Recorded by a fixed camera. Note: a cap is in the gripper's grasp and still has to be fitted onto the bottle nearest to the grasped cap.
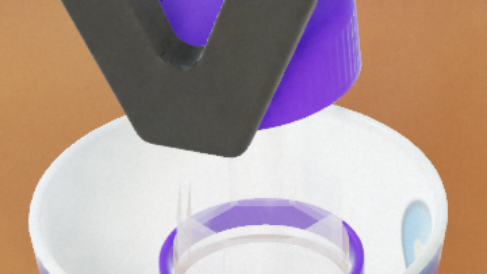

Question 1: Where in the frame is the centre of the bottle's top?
(260, 197)
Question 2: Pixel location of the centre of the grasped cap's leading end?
(252, 76)
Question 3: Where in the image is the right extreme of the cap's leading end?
(361, 62)
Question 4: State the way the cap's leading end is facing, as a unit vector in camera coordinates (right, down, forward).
[0.12, 0.87, 0.48]
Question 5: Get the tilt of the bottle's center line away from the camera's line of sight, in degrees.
56
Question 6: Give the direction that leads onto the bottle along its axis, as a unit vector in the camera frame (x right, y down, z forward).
[-0.01, 0.86, 0.51]
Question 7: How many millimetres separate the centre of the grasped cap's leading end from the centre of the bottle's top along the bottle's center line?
19.8 mm
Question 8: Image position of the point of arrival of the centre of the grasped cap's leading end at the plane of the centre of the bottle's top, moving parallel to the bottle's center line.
(255, 198)
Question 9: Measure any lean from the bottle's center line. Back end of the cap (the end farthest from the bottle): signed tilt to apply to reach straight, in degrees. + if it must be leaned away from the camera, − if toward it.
-2°
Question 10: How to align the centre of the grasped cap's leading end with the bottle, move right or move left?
right
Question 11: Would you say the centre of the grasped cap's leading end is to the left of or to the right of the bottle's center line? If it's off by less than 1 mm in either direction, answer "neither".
neither
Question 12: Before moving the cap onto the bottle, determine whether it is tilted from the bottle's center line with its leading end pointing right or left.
right
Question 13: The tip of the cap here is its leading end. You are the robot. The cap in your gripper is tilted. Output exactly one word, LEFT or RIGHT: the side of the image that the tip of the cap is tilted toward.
RIGHT
